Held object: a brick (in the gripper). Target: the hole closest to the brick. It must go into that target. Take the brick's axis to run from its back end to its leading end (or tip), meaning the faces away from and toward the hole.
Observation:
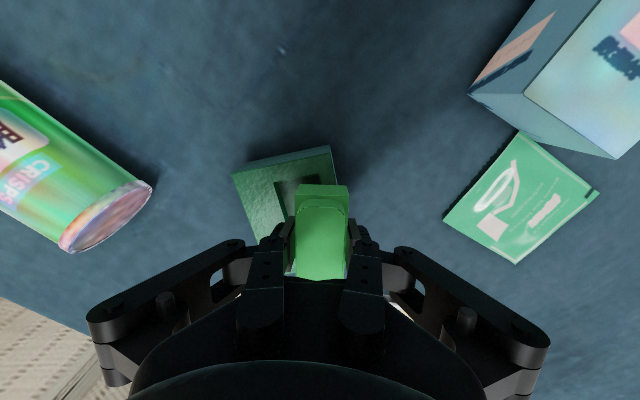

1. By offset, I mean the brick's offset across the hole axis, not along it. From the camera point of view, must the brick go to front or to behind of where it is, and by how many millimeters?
To behind, 3 mm

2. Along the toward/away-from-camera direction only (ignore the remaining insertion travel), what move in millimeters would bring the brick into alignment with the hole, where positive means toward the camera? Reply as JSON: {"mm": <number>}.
{"mm": -3}

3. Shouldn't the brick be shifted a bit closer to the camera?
No

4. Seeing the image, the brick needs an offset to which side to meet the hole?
The left

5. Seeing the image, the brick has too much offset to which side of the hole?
The right

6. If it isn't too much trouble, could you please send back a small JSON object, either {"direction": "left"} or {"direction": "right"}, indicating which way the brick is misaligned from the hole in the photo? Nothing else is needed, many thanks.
{"direction": "right"}

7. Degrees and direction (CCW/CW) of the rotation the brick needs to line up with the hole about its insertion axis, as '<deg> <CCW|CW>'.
13.6 CCW

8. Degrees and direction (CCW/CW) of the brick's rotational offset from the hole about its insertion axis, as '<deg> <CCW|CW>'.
13.6 CW

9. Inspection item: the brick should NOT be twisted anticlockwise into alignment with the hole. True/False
False

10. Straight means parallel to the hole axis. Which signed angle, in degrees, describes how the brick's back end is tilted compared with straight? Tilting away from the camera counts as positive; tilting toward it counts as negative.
-3.7°
